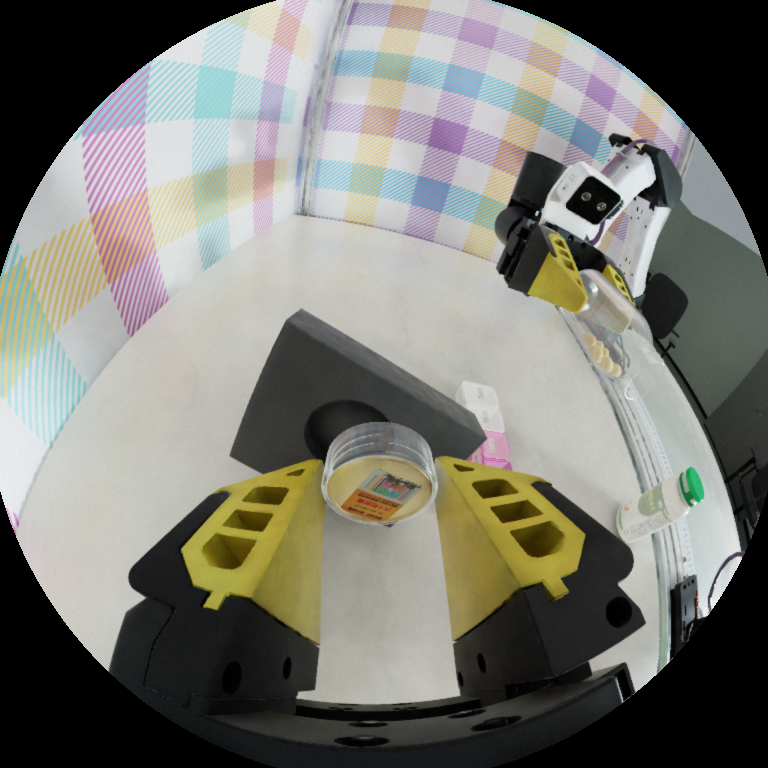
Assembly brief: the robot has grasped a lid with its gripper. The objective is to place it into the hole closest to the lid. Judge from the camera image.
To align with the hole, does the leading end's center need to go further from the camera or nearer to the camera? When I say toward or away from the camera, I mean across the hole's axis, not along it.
further
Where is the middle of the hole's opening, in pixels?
[348, 439]
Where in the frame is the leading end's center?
[379, 463]
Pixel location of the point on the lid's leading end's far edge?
[375, 495]
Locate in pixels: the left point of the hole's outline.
[303, 435]
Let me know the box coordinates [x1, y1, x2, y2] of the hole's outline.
[304, 399, 394, 471]
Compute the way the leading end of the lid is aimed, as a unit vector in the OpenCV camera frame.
[-0.02, -0.47, 0.88]
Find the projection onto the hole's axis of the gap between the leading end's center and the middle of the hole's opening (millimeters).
19
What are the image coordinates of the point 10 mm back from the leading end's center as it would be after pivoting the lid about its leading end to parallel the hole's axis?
[379, 483]
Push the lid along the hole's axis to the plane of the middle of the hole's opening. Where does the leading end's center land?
[379, 433]
